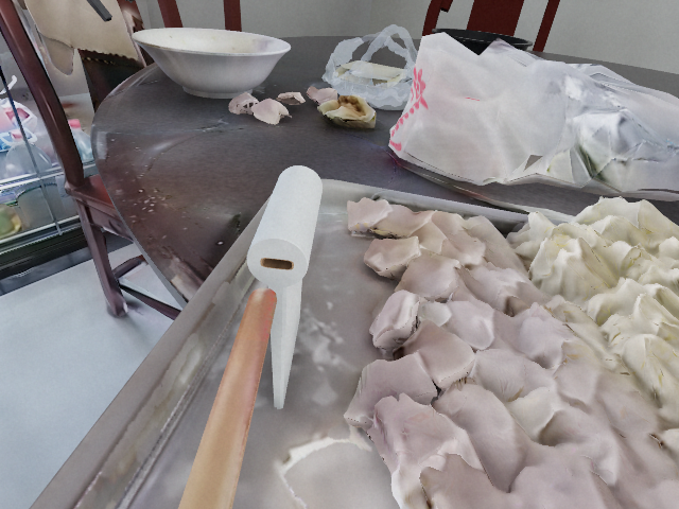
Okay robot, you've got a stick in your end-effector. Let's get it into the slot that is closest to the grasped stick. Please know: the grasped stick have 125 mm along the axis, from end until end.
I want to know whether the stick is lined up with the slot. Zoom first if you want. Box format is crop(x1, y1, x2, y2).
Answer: crop(190, 210, 360, 380)
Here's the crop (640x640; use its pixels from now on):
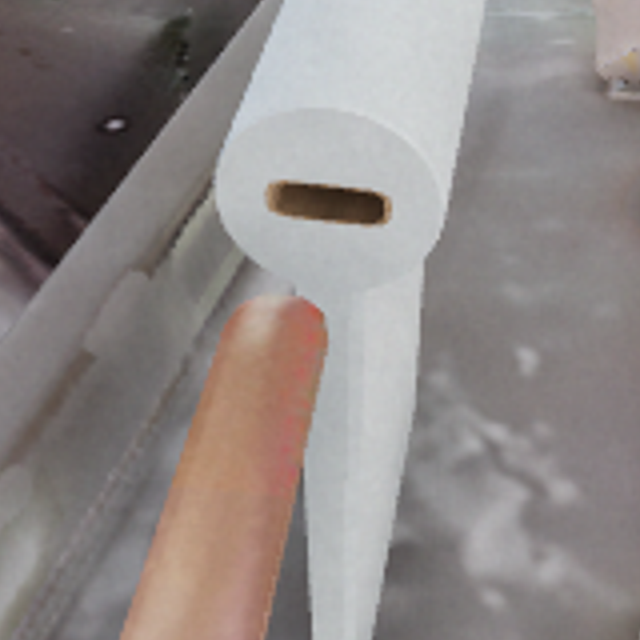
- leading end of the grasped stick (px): x=284, y=306
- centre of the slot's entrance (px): x=328, y=203
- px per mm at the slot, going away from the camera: 10.9
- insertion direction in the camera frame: [0.05, -0.58, 0.82]
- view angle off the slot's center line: 38°
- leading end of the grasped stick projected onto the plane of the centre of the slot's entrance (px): x=306, y=235
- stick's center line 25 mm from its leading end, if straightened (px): x=193, y=601

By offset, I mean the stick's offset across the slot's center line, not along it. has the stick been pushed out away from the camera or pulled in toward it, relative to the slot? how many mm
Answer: pushed out away from the camera, 3.4 mm

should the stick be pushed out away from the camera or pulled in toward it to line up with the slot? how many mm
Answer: pulled in toward the camera, 3.4 mm

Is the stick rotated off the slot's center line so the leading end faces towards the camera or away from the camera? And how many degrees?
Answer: towards, 1°
